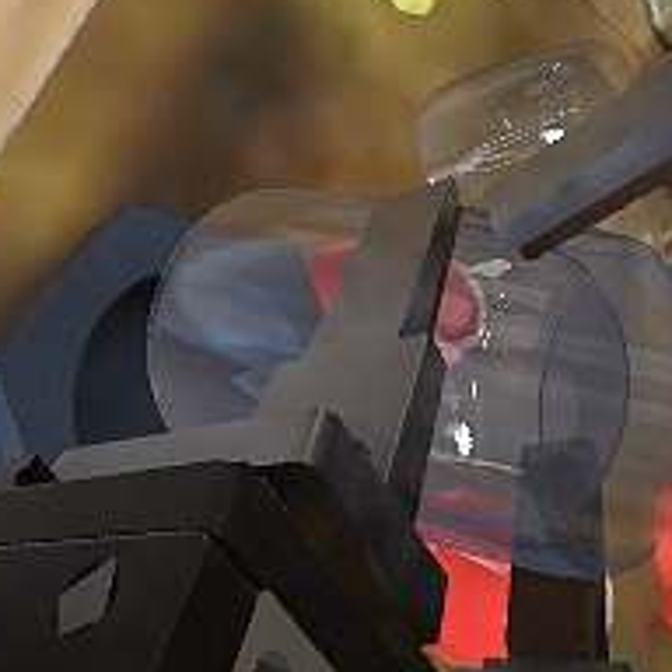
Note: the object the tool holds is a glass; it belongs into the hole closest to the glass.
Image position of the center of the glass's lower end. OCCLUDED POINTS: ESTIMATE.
(272, 330)

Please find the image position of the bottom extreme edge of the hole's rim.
(217, 537)

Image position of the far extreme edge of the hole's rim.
(309, 378)

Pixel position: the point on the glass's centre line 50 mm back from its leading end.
(401, 357)

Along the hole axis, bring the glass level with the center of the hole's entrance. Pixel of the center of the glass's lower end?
(211, 342)

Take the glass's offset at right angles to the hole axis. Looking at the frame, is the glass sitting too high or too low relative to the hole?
Too high

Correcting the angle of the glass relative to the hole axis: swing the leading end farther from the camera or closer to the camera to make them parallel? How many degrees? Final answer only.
Farther, 2°

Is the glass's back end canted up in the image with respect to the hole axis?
No

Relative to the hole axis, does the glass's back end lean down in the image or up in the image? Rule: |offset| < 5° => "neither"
Down

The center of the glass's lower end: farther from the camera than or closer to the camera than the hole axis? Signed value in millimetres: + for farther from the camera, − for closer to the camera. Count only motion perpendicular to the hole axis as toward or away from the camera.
5

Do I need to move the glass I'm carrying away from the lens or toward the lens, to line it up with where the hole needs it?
I need to move it toward the lens.
